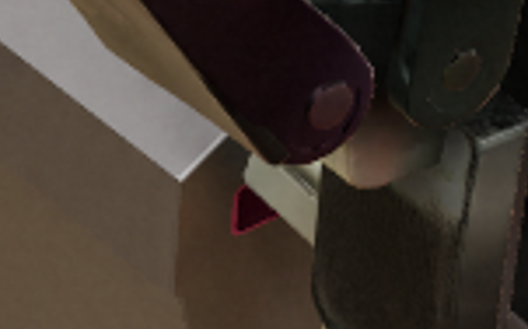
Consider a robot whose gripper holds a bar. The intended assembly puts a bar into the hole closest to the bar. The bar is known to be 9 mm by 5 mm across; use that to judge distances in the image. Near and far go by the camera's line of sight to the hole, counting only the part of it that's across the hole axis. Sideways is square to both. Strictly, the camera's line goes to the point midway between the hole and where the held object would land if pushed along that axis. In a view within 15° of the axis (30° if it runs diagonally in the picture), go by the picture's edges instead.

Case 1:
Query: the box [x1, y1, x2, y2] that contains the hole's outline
[235, 156, 312, 234]

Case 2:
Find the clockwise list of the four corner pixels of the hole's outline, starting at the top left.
(238, 189), (312, 156), (308, 200), (235, 234)

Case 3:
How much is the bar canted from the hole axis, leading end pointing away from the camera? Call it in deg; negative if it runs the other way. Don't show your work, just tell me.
2

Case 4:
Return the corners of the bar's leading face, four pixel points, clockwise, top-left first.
(254, 139), (321, 133), (306, 175), (238, 181)

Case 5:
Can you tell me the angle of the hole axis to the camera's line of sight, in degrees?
54°

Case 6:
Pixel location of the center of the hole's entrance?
(273, 195)

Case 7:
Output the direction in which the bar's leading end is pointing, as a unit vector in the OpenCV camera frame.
[-0.56, -0.54, 0.63]

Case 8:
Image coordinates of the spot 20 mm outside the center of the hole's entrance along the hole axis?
(403, 295)

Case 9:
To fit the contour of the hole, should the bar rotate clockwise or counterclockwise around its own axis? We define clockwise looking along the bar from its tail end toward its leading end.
counterclockwise

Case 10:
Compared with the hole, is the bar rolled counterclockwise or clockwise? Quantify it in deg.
clockwise, 17°

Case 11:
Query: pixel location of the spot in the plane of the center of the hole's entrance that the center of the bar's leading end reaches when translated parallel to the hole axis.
(277, 155)

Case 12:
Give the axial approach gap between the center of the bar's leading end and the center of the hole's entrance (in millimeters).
0.4 mm

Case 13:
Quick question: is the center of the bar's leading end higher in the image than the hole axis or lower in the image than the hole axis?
higher

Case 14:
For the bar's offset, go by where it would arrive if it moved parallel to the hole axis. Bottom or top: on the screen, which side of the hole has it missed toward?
top

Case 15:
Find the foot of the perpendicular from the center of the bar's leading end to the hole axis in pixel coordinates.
(276, 197)

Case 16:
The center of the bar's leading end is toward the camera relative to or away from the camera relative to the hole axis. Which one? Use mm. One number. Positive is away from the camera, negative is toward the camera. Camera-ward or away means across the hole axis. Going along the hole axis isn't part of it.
-3.6

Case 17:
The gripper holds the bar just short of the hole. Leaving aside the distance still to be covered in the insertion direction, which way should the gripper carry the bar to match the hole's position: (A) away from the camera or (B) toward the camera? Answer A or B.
A
